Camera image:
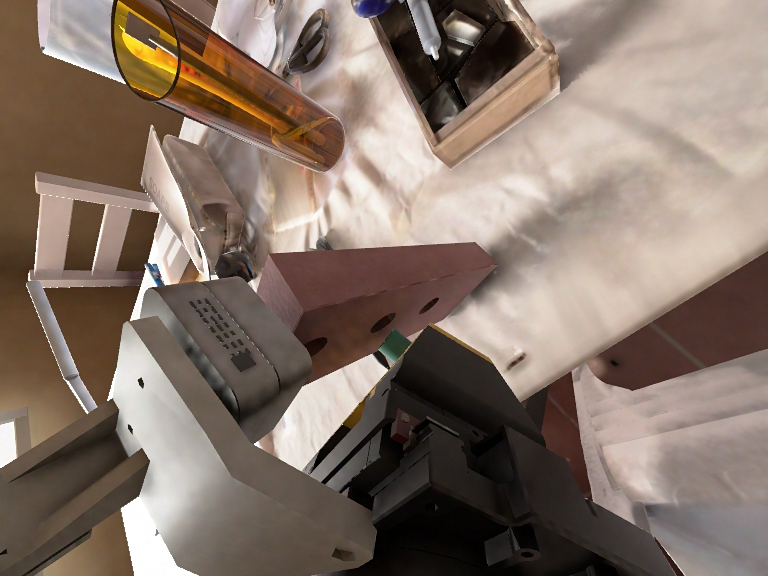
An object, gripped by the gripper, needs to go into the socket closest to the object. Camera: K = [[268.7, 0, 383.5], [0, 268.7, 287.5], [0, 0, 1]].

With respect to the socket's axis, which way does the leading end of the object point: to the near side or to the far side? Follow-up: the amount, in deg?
Near side, 14°
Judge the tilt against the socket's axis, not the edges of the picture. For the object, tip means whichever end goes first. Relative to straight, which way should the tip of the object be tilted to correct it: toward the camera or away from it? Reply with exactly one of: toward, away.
away
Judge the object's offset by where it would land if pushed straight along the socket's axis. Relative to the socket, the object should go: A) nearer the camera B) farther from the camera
A
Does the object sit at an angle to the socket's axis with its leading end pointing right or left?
Left
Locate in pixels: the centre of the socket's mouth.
(383, 323)
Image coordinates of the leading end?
(386, 338)
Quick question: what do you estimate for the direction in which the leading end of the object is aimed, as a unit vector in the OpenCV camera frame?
[-0.78, -0.61, 0.11]
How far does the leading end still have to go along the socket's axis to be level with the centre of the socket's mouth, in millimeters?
6 mm
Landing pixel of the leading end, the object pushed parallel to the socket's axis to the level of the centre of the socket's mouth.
(380, 330)
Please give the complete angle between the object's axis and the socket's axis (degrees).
20°
